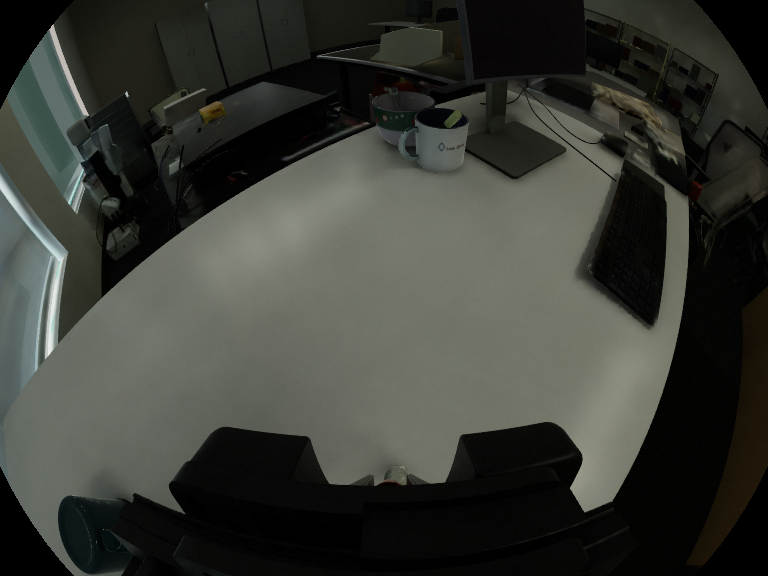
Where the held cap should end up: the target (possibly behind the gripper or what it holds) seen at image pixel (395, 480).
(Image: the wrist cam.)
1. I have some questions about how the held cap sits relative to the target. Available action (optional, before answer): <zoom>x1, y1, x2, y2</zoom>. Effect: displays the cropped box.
<zoom>330, 440, 430, 540</zoom>
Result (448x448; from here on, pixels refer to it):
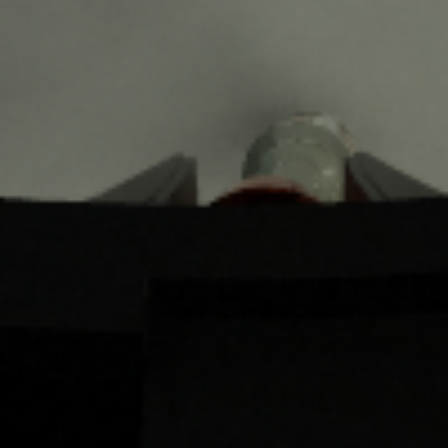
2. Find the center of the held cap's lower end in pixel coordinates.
(270, 229)
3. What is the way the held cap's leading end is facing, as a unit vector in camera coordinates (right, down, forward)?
[0.08, 0.46, 0.88]
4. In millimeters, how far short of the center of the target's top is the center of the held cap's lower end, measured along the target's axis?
Unclear when looking along the axis: about 20 to 41 mm. A side view would help.
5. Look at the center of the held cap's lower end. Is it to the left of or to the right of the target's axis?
left
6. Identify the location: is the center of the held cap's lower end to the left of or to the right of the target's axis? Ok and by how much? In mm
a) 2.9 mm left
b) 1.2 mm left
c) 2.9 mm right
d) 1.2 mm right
a
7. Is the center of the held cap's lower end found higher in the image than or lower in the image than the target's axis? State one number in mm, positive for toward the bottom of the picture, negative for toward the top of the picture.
+4.9
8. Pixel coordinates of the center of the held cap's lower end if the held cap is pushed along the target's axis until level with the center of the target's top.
(274, 214)
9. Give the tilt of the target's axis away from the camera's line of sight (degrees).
4 degrees
